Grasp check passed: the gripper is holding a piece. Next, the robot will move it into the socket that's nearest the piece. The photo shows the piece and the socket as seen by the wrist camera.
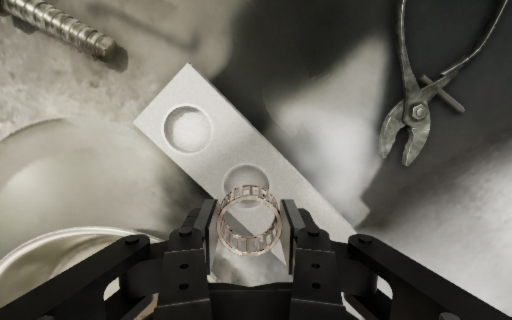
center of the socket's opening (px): [246, 186]
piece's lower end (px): [249, 212]
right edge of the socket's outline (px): [269, 188]
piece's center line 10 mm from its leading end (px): [249, 220]
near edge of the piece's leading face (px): [251, 184]
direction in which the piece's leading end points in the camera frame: [-0.02, -0.22, 0.98]
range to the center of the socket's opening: 24.4 cm
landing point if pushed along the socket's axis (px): [250, 174]
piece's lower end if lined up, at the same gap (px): [243, 230]
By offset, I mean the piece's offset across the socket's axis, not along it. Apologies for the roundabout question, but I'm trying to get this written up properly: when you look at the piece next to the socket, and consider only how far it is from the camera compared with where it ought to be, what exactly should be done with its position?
Move it farther from the camera
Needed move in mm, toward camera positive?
-11 mm
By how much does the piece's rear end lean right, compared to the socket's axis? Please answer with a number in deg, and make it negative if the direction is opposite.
1
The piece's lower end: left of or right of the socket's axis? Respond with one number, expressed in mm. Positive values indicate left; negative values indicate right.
-3
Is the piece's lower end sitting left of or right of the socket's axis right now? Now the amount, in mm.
3 mm right
